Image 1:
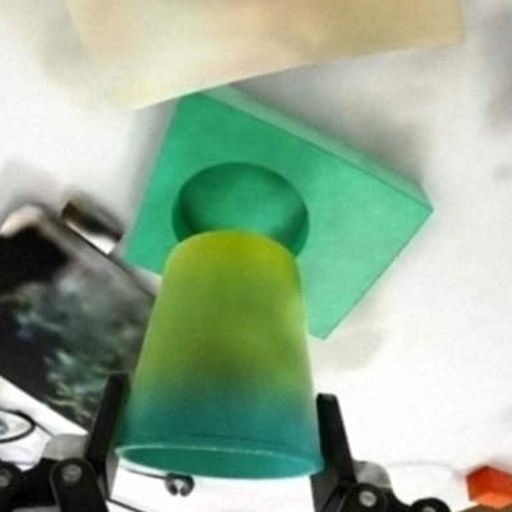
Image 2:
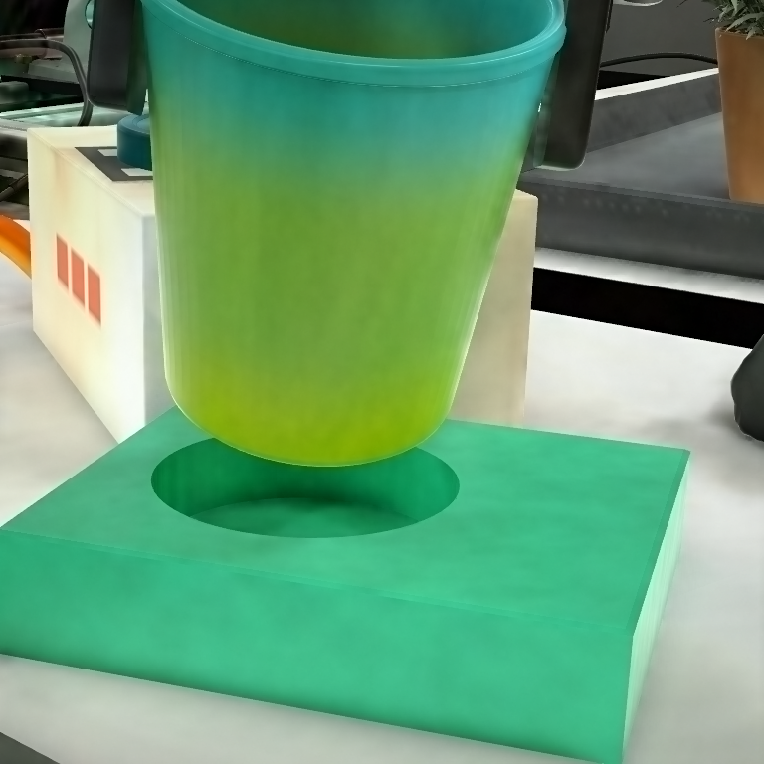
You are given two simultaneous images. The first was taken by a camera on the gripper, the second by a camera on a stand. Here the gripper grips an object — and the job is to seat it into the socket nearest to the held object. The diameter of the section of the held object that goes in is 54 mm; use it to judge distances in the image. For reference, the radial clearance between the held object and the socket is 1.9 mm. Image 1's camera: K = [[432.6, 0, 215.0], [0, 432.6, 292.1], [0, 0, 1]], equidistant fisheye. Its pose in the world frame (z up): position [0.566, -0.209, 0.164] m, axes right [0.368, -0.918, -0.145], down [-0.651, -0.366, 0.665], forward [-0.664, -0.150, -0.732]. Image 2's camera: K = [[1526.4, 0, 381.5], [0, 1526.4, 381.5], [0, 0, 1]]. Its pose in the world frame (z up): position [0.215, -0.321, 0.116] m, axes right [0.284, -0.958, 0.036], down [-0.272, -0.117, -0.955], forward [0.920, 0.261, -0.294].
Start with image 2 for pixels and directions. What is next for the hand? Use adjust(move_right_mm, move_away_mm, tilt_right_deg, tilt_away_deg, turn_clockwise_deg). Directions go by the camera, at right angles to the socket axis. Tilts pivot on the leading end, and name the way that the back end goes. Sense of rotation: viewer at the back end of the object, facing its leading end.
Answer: adjust(-0.2, 7.4, -4, 16, 0)
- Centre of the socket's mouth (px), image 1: (239, 225)
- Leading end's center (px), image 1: (232, 269)
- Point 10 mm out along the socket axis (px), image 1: (237, 238)
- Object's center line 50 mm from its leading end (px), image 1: (223, 393)
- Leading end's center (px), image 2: (309, 386)
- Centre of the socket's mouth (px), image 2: (306, 477)
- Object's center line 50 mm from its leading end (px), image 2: (337, 130)
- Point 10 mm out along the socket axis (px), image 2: (307, 427)
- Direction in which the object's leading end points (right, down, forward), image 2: [-0.12, 0.83, 0.55]
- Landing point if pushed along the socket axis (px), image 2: (306, 492)
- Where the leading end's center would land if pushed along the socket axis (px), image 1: (238, 239)
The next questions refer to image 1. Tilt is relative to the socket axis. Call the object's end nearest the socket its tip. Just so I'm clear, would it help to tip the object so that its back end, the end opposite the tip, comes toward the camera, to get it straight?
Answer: Yes
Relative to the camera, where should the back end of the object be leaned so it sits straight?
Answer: Toward the camera
